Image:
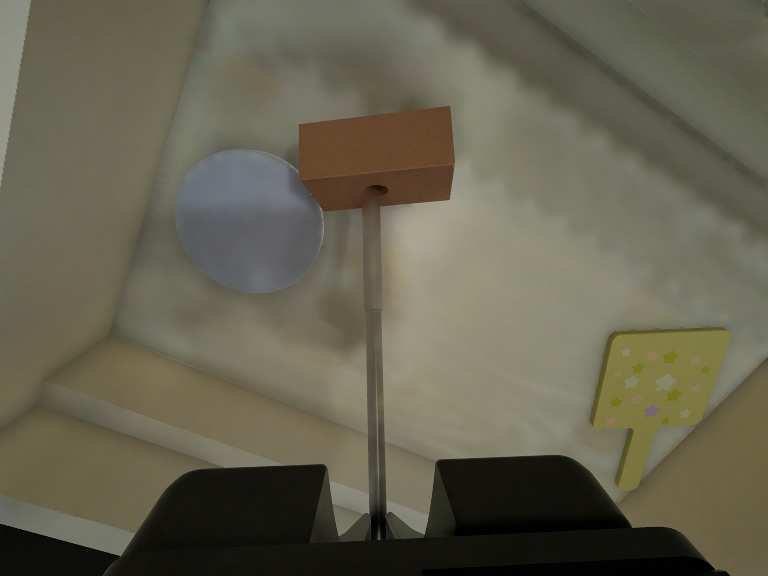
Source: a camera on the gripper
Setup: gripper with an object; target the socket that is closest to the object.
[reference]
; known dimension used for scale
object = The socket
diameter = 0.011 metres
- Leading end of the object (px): (371, 202)
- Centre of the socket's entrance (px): (375, 190)
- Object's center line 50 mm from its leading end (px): (373, 311)
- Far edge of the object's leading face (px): (371, 206)
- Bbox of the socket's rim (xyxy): [363, 185, 388, 196]
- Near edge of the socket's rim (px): (375, 184)
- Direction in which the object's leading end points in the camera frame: [-0.03, -0.98, 0.18]
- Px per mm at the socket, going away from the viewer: 1.0
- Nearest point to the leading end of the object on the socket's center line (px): (376, 197)
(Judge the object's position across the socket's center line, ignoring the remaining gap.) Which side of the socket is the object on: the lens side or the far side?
the far side
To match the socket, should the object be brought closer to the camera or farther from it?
Closer
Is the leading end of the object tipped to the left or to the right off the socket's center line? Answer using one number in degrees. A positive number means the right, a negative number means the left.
1
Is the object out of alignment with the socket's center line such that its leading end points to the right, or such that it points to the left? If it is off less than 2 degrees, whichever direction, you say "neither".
neither
